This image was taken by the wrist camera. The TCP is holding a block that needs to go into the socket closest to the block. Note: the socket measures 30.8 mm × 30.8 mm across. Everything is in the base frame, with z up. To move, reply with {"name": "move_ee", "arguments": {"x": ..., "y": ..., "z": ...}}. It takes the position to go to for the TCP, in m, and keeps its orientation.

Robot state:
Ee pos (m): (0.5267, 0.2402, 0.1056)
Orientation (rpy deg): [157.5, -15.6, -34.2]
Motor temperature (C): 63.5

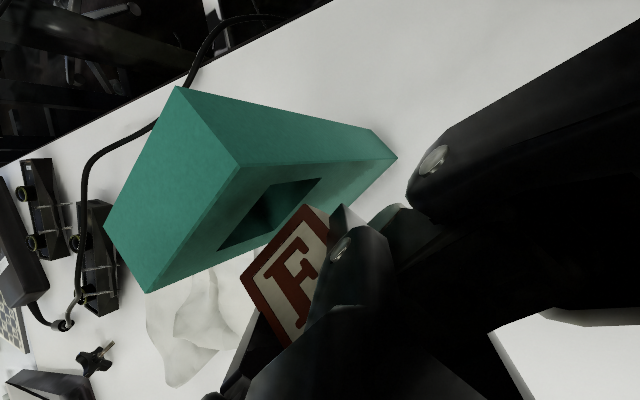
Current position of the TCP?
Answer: (0.5267, 0.2402, 0.1056)
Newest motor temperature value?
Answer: 63.5 C
